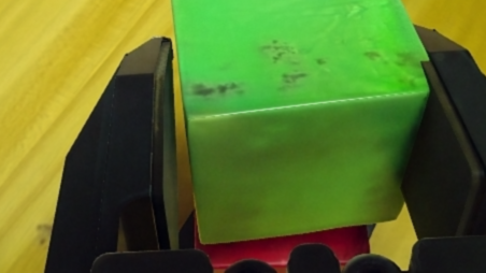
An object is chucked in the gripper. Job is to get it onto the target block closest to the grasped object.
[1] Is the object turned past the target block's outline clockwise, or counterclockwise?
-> counterclockwise
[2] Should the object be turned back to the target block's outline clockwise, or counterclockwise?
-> clockwise
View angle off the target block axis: 25 degrees
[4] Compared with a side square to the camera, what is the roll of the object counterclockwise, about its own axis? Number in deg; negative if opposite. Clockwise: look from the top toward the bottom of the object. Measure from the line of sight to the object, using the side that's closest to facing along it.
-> 14
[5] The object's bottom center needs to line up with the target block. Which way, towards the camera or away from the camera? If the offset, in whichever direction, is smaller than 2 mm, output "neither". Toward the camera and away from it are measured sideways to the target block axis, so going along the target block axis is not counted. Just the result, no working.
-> neither
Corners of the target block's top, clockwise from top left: [192, 113], [347, 107], [374, 262], [193, 268]
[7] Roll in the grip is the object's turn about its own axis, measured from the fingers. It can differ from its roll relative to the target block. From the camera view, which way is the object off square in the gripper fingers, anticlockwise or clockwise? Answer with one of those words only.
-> anticlockwise
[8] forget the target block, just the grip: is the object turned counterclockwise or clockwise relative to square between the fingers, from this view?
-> counterclockwise
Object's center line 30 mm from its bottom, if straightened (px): [290, 74]
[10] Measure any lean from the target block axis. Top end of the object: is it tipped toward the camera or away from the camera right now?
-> away
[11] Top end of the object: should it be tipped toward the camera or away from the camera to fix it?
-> toward
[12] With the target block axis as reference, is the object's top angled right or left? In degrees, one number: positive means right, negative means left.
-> -2
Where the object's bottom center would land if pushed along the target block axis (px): [278, 180]
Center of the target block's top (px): [276, 182]
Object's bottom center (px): [281, 152]
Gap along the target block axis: 0.0145 m
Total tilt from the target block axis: 9 degrees
